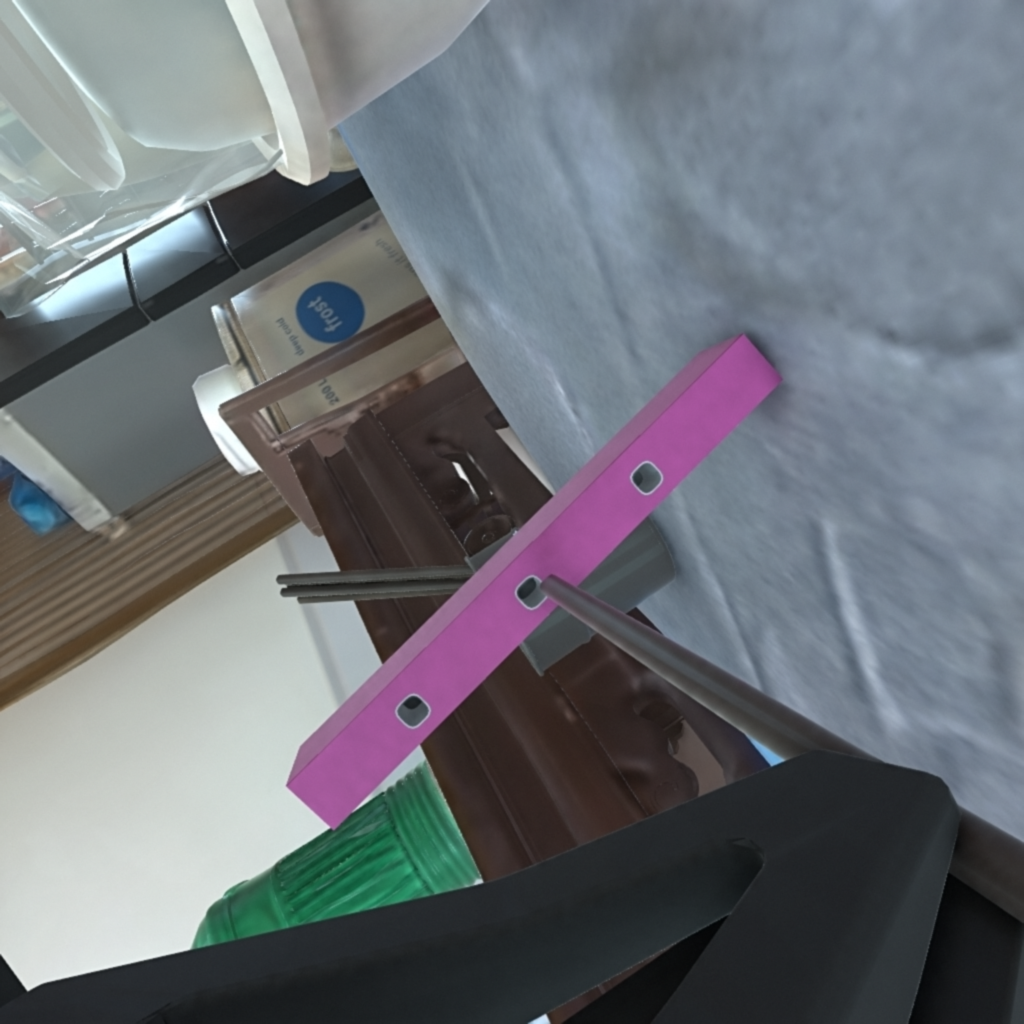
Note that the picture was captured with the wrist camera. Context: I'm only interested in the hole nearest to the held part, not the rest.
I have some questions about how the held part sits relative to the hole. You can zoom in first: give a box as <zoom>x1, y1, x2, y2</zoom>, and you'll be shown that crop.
<zoom>510, 510, 610, 610</zoom>
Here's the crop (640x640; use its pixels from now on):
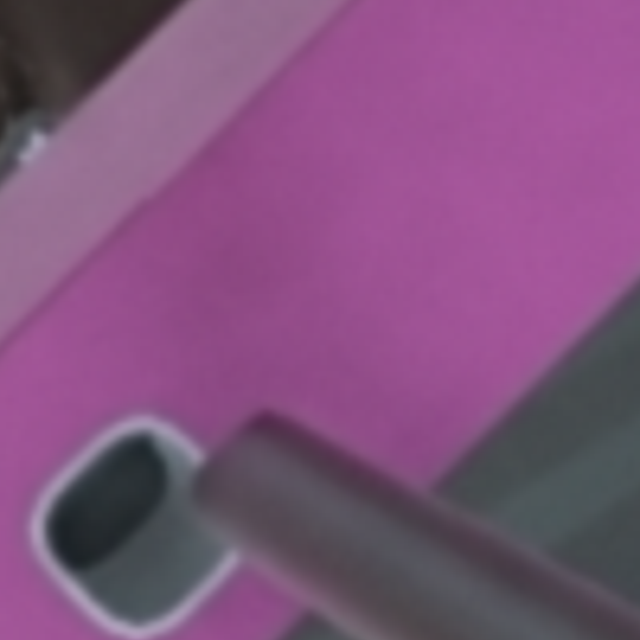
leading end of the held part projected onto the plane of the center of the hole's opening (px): (225, 462)
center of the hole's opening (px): (140, 528)
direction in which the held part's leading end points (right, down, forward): [-0.17, -0.04, 0.98]
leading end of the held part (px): (262, 486)
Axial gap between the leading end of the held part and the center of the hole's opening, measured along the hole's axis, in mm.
Hard to tell when looking along the axis: about 0 to 20 mm. A side view would help.
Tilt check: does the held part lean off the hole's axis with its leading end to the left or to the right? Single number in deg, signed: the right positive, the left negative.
-1
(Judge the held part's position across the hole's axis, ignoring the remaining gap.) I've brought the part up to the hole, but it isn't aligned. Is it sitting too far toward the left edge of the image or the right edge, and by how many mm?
The right edge, 3.7 mm
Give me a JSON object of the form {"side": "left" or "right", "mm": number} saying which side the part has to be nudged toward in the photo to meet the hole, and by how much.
{"side": "left", "mm": 3.7}
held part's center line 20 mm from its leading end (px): (378, 558)
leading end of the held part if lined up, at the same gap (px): (174, 555)
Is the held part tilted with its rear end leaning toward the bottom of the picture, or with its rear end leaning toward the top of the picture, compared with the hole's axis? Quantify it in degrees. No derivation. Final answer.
0°
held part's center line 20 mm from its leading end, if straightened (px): (368, 555)
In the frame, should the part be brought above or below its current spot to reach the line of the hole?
Below
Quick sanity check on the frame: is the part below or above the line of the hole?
Above
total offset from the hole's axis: 4.7 mm
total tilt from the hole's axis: 1°
